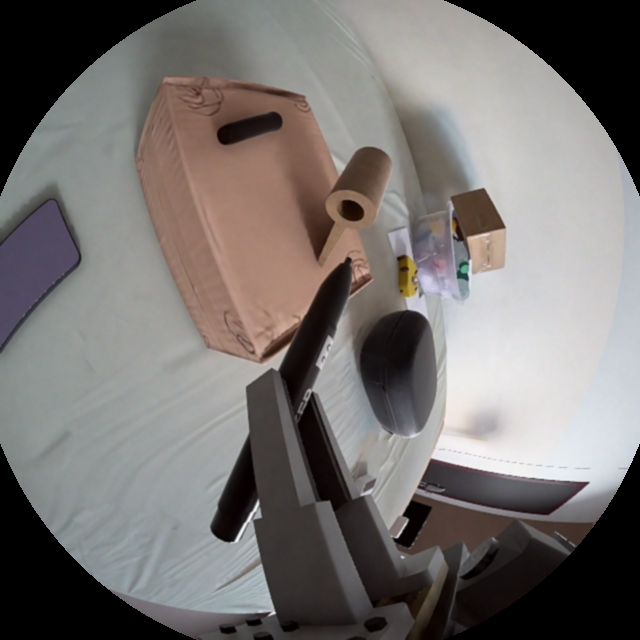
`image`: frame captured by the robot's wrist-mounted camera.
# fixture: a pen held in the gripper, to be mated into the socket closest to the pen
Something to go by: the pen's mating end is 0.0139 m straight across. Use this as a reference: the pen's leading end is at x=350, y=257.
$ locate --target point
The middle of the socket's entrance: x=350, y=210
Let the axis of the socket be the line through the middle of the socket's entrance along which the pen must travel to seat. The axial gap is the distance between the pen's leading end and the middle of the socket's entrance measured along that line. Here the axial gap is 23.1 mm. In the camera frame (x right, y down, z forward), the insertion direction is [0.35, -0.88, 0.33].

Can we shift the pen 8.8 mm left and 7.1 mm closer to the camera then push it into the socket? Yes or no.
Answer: No. Swing the pen's rear end 2° right and 3° farther from the camera, pivoting on its leading end. Then make that move, and slide it straight in.
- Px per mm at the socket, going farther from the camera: 1.4
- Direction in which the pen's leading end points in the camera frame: [0.38, -0.85, 0.37]
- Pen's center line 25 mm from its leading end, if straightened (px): x=333, y=300
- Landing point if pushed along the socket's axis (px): x=362, y=225
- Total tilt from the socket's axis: 3°
